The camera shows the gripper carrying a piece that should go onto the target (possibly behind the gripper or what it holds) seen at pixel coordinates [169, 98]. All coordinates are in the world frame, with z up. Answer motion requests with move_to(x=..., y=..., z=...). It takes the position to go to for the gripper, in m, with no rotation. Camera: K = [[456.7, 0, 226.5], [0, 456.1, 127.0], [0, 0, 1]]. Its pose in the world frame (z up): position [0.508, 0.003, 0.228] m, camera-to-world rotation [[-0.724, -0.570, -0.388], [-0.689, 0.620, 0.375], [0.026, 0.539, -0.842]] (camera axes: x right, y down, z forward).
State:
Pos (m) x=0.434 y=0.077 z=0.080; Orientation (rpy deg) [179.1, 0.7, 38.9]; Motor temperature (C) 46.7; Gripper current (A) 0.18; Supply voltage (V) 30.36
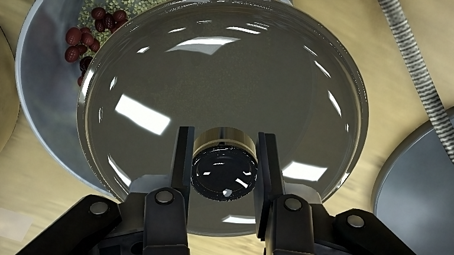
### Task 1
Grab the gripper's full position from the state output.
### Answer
x=0.434 y=0.077 z=0.080
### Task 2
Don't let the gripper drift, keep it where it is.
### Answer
move_to(x=0.434, y=0.077, z=0.080)
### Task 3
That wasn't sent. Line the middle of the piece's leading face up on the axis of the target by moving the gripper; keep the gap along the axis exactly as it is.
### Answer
move_to(x=0.460, y=0.082, z=0.080)
